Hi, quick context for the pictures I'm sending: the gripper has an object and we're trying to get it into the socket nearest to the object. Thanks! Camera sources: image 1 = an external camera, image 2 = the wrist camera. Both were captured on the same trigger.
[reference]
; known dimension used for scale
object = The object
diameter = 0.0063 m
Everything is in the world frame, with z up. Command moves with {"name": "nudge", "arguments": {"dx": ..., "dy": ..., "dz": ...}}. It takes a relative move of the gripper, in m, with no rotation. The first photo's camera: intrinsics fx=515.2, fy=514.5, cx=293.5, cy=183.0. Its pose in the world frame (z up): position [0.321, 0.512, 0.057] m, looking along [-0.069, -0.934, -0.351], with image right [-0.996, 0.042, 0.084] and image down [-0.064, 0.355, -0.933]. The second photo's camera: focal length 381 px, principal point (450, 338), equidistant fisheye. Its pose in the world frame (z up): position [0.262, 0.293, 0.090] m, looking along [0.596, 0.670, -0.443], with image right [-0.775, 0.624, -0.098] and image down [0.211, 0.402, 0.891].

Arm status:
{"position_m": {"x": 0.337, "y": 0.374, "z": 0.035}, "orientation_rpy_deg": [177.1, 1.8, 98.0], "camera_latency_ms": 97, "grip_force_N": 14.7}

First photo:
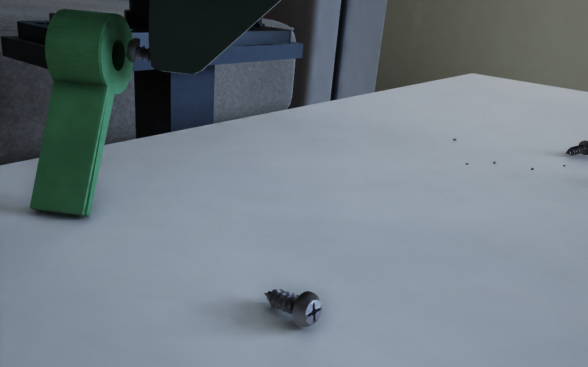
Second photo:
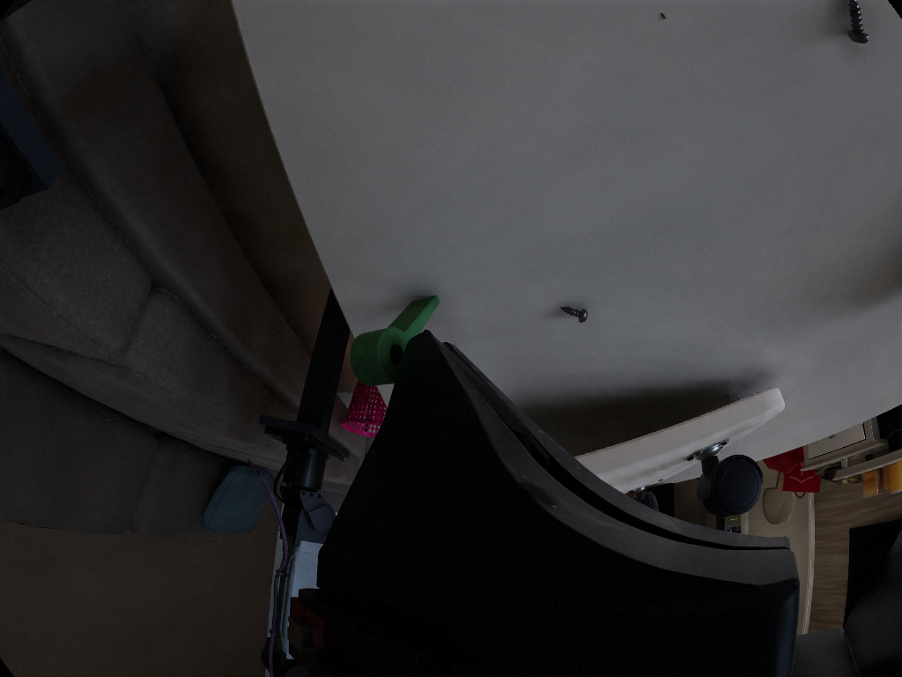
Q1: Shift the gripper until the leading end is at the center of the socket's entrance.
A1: {"name": "nudge", "arguments": {"dx": 0.003, "dy": -0.002, "dz": -0.002}}
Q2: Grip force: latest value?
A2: 14.7 N
